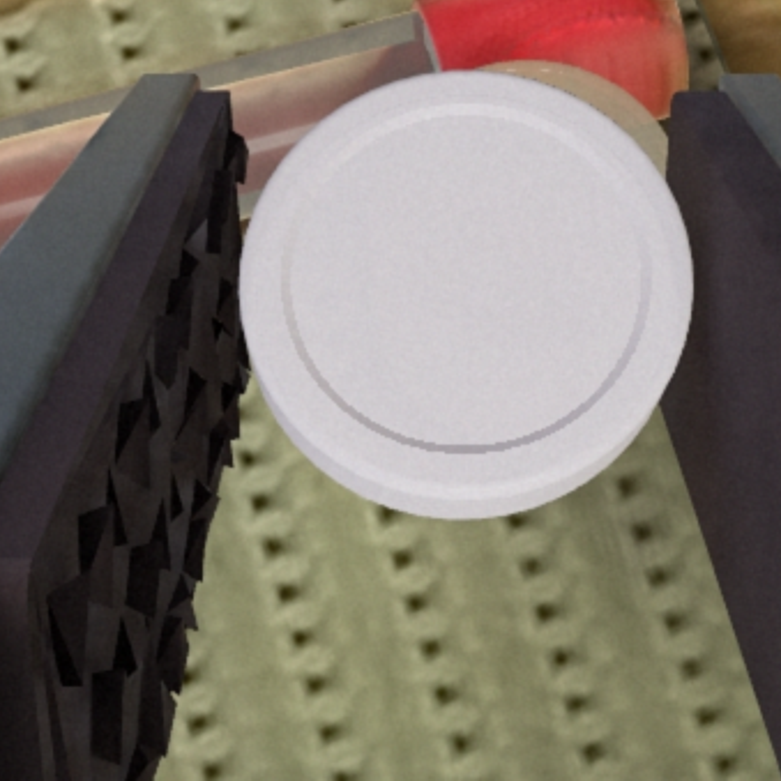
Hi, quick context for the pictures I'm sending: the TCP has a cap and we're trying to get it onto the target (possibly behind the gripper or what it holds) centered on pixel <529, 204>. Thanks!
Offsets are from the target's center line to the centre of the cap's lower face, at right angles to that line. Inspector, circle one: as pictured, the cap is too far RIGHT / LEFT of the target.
Left

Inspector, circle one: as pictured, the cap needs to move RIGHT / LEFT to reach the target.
Right

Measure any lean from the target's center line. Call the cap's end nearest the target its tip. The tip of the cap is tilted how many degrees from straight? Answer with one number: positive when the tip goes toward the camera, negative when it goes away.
+2°

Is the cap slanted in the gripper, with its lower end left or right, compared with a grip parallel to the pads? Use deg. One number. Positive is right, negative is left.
0

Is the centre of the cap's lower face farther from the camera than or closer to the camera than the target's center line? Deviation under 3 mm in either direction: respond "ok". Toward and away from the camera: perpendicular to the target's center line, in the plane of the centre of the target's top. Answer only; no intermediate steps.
closer

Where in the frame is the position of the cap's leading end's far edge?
[506, 112]

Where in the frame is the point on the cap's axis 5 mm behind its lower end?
[464, 277]

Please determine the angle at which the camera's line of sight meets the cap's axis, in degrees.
18°

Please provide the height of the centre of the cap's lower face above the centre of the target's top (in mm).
16.8 mm

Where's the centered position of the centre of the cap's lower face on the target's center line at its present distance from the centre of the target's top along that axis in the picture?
[554, 106]

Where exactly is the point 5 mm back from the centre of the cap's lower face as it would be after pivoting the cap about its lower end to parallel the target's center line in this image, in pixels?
[466, 280]

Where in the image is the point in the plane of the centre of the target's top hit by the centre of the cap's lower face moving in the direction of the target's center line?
[450, 375]

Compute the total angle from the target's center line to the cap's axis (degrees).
2°
